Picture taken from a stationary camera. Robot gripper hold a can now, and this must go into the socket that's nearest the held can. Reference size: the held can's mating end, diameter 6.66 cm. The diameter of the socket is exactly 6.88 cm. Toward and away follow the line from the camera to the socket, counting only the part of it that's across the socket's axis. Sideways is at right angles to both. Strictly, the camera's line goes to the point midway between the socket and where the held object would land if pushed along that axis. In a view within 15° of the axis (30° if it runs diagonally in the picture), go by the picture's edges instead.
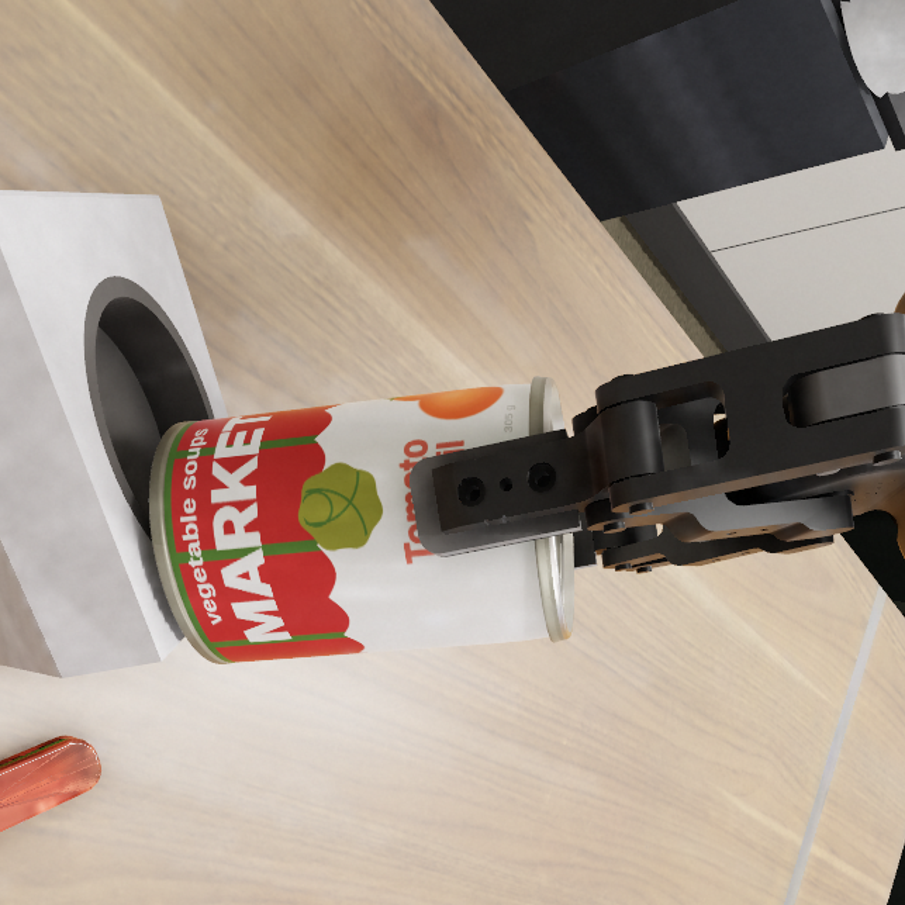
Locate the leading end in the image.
[206, 546]
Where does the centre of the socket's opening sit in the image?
[166, 432]
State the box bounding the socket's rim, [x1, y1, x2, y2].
[95, 297, 221, 557]
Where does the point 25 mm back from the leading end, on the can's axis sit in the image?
[289, 538]
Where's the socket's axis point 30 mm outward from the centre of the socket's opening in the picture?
[266, 410]
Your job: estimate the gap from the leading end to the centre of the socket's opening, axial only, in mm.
4.9 mm
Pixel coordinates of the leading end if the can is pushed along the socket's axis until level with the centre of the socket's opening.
[190, 549]
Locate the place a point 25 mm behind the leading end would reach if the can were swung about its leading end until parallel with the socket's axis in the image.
[288, 531]
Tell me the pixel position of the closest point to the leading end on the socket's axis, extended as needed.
[182, 428]
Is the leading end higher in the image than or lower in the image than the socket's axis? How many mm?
lower, 31.9 mm
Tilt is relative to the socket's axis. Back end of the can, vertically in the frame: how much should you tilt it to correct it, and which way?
5°, up
